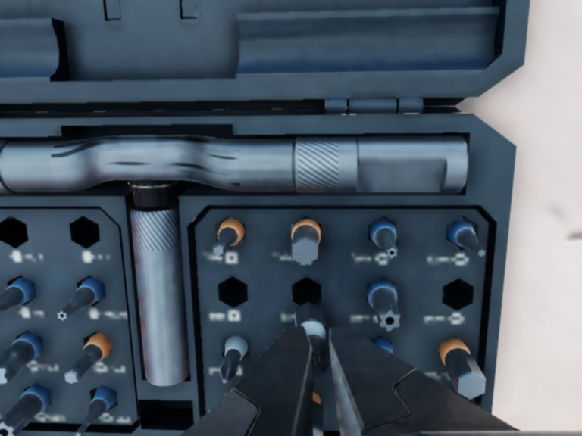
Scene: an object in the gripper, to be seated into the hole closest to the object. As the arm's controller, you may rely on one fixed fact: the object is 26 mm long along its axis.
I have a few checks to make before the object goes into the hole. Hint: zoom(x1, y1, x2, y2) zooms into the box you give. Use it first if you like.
zoom(260, 250, 400, 390)
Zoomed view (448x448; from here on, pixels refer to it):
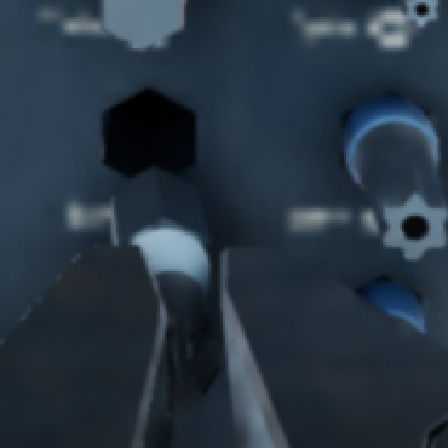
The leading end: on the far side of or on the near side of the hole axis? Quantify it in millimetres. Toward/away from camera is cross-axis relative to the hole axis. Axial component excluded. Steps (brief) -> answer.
Leading end at (154, 207), hole at (149, 138)
Gap along the axis ≈ 2.8 mm
Pushed straight in, it lands at (155, 192)
Its miss has a component of 53.2 px to the far side
Scale that way ≈ 12.28 px/mm
Offset = 53.2 / 12.28 = 4.3 mm
=> Far side, 4.3 mm
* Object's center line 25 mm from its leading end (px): (185, 391)
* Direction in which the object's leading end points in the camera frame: [-0.04, -0.24, 0.97]
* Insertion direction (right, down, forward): [0.06, -0.24, 0.97]
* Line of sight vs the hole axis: 22°
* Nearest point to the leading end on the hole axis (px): (148, 152)
